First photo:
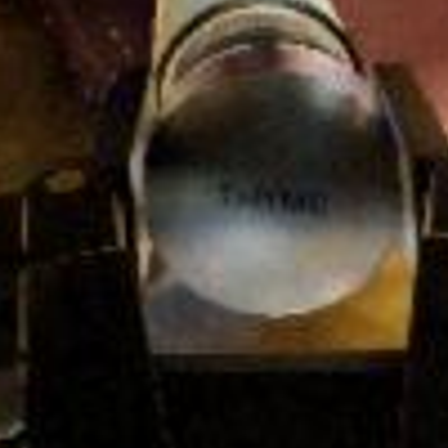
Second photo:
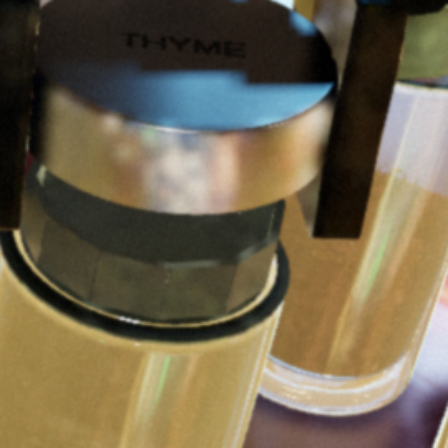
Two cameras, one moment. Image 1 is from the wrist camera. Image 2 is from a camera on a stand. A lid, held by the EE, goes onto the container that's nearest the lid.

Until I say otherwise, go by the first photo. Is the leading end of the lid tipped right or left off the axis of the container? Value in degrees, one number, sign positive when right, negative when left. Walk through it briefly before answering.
Leading end at (270,160)
10 mm back along its center line: (271,189)
If it were straight, that would be at (277,190)
The difference has a component of 5.3 px left
At about 6.14 px/mm, that's 5.3 / 6.14 = 0.9 mm
Its tail end leans asin(0.9 / 10) = 5° that way, so its leading end points right
So: +5
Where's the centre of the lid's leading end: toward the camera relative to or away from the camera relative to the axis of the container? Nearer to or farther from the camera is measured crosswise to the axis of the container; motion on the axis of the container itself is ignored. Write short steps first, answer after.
The first photo: leading end at (270,160), container at (264,121)
The second photo: leading end at (172,126), container at (157,188)
Let g be the gap along the axis, d the offset away from the first photo's camera, and s the offset to the right in the first photo
s ≈ -0.5 mm
In the first photo it looks 6.6 mm out along the axis: 0.45 g + 0.89 d = 6.6
In the second photo it looks 8.8 mm out along the axis: 0.83 g - 0.51 d + 0.21 s = 8.8
Solving: g = 11.7 mm, d = 1.5 mm
So: away
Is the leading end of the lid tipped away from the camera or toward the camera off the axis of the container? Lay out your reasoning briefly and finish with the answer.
If it were straight, the lid would be seen about 29° from end-on
It's seen about 28° from end-on
Its tail end leans 29 - 28 = 1° toward the camera, so its leading end points away from the camera
So: away
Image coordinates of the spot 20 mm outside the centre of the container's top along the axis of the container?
(277,176)
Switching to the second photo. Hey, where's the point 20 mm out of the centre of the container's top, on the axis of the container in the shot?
(185,69)
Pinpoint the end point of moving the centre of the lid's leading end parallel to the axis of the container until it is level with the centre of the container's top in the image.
(156,194)
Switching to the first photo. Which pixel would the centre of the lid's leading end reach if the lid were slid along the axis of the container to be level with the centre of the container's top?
(263,129)
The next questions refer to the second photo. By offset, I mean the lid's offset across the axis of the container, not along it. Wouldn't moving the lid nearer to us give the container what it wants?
No
